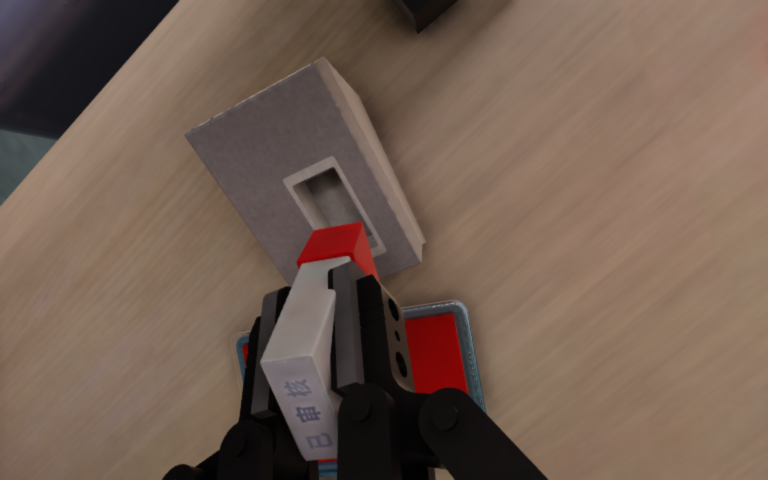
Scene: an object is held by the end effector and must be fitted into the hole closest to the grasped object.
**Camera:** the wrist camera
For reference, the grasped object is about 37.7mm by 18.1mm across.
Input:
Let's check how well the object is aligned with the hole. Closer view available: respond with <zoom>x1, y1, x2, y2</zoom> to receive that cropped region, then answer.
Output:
<zoom>120, 60, 540, 480</zoom>
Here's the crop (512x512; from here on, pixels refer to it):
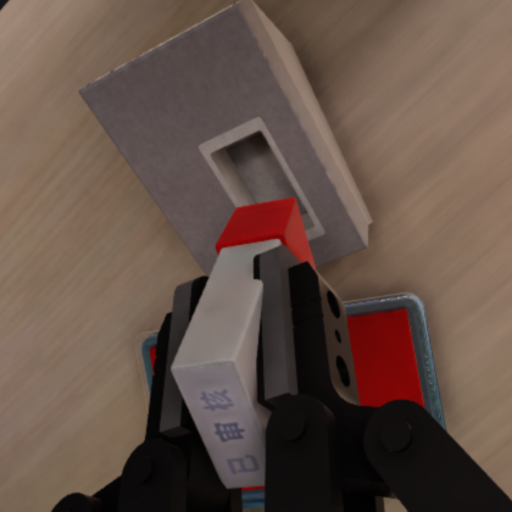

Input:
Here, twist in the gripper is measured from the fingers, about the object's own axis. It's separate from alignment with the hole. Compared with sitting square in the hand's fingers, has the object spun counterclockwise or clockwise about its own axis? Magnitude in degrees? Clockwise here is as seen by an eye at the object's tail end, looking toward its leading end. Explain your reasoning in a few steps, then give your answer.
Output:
Across its leading end, its midline runs from (253, 263) to (311, 253)
Square in the fingers, that would run from (256, 268) to (309, 248)
So it's rolled about 12° clockwise
Answer: clockwise, 12°

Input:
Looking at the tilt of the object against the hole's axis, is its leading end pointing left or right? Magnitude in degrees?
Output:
right, 2°

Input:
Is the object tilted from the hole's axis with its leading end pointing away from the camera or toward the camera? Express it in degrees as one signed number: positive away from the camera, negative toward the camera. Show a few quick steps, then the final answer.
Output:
Leading end at (282, 258)
50 mm back along its center line: (245, 376)
If it were straight, that would be at (250, 382)
The difference has a component of 4.8 px toward the camera
At about 3.36 px/mm, that's 4.8 / 3.36 = 1.4 mm
Its tail end leans asin(1.4 / 50) = 2° that way, so its leading end points away from the camera
Answer: 2

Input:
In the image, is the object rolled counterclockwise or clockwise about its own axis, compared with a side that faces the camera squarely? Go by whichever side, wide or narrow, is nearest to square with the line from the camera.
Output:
counterclockwise

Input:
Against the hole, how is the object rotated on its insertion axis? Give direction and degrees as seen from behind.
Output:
Clockwise 13°

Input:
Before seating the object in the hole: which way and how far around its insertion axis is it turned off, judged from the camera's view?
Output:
clockwise 13°

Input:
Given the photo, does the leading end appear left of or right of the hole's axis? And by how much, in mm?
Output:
right, 12.1 mm

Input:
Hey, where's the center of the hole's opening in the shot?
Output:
(263, 191)

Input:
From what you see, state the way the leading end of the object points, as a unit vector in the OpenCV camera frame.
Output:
[0.10, -0.45, 0.89]

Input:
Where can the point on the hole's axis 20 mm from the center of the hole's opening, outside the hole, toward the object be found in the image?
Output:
(253, 219)

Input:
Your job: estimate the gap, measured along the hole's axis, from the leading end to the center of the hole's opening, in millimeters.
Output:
34.1 mm

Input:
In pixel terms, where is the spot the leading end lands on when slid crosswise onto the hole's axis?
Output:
(244, 242)

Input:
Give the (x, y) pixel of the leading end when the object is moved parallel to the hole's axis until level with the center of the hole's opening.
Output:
(295, 205)
